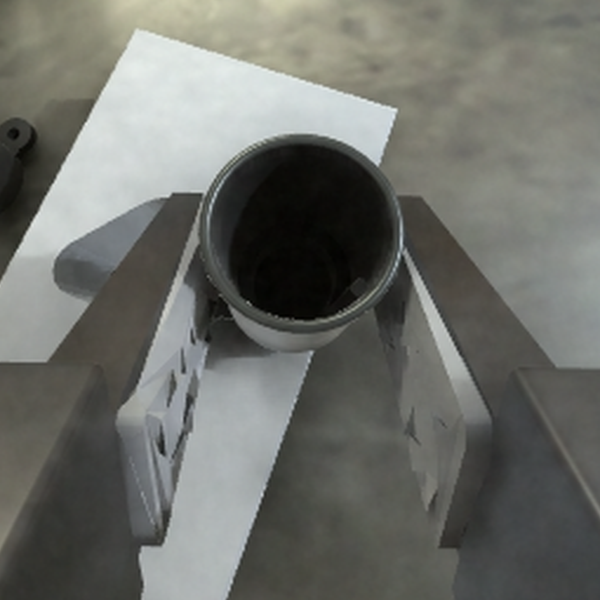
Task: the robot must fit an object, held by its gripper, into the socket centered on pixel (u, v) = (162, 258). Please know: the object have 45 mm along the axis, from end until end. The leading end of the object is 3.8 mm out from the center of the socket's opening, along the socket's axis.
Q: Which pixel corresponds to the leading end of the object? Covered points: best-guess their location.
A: (292, 288)
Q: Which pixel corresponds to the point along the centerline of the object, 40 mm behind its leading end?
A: (300, 237)
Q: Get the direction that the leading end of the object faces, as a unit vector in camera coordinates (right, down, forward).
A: [-0.03, 0.29, 0.96]
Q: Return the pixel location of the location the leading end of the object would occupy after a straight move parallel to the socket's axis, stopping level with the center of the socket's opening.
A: (293, 290)
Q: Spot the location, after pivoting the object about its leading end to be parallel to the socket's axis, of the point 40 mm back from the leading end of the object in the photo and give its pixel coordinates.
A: (276, 240)
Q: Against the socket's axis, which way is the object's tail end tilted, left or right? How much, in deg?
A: Right, 3.8°
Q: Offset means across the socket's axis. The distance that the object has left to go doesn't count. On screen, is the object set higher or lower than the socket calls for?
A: lower
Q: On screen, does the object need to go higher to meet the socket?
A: Yes
